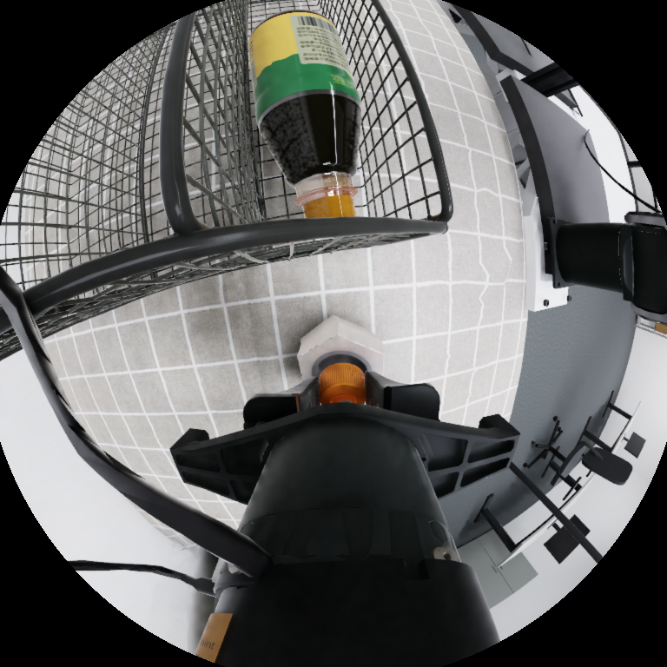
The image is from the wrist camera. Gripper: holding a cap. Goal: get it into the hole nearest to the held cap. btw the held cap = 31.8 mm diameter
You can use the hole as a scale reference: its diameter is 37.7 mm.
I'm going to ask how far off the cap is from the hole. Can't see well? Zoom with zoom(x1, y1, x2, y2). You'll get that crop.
zoom(290, 310, 410, 430)
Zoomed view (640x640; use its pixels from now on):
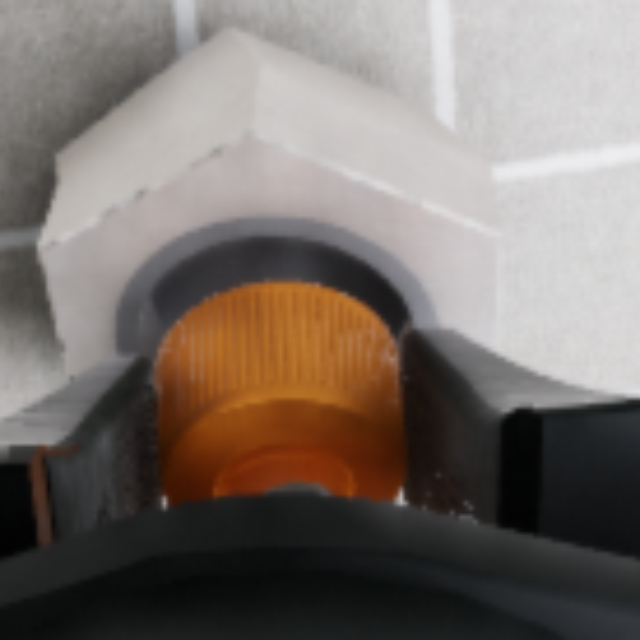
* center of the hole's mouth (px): (276, 345)
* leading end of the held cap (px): (277, 373)
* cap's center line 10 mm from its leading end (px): (280, 428)
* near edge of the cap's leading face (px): (284, 278)
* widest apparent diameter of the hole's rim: 278 px
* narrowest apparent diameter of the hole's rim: 202 px
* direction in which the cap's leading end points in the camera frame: [-0.02, -0.53, 0.85]
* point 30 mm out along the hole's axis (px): (262, 516)
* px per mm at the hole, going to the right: 7.4
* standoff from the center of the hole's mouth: 7.2 mm
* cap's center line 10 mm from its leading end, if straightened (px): (272, 429)
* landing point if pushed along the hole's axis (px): (279, 336)
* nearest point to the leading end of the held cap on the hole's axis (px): (273, 382)
